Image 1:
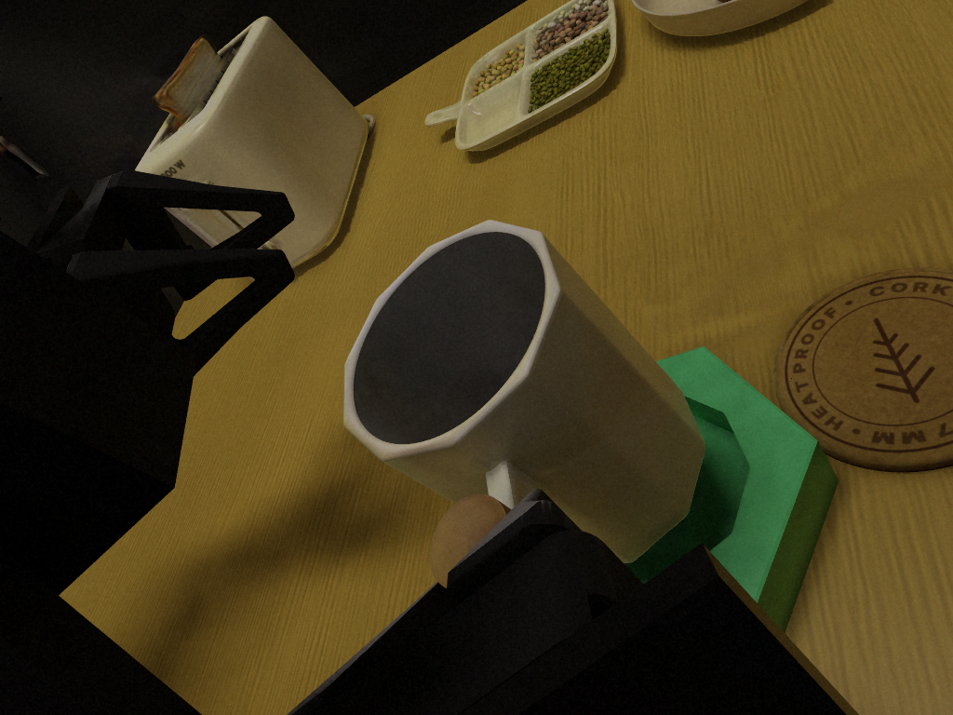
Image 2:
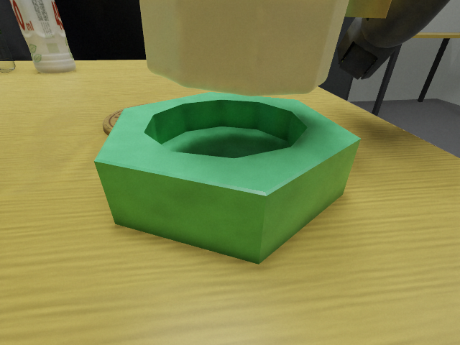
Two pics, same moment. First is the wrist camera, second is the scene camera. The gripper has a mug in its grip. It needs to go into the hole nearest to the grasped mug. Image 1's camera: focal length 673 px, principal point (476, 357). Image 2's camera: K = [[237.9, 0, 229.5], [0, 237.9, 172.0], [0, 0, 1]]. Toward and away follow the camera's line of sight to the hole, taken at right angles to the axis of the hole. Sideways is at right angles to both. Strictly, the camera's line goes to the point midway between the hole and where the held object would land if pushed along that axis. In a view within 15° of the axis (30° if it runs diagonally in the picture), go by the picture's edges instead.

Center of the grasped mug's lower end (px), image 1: (604, 466)
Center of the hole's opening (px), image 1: (641, 480)
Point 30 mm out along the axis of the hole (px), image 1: (610, 447)
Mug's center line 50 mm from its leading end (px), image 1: (537, 411)
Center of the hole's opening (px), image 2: (226, 120)
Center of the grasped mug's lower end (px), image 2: (237, 74)
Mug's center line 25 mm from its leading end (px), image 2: (242, 13)
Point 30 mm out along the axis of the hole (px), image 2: (225, 62)
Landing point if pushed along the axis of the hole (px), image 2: (235, 123)
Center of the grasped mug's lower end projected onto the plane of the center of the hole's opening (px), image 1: (631, 493)

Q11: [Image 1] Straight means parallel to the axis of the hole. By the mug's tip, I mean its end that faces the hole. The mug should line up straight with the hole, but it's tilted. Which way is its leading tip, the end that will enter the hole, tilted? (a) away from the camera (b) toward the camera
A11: a

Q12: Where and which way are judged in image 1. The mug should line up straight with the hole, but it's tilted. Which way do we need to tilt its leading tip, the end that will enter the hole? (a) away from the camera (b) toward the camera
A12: b

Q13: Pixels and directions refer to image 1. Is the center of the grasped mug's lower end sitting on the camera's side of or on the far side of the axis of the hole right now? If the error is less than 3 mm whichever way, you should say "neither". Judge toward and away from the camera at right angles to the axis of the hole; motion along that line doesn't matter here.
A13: neither

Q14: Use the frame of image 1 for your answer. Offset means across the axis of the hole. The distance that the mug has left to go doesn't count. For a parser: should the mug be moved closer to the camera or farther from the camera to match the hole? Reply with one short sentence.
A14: It should be moved farther from the camera.

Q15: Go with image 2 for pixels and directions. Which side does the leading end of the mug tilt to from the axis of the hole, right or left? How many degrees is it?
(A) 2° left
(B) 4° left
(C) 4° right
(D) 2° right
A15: B

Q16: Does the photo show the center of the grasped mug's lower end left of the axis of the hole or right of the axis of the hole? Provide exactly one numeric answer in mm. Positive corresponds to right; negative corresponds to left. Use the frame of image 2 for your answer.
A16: 6

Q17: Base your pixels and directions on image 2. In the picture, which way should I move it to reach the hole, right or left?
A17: left

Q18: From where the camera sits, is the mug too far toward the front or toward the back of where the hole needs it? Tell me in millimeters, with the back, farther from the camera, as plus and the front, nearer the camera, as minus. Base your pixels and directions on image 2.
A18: -4 mm

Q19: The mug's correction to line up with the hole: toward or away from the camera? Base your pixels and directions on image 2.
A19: Away
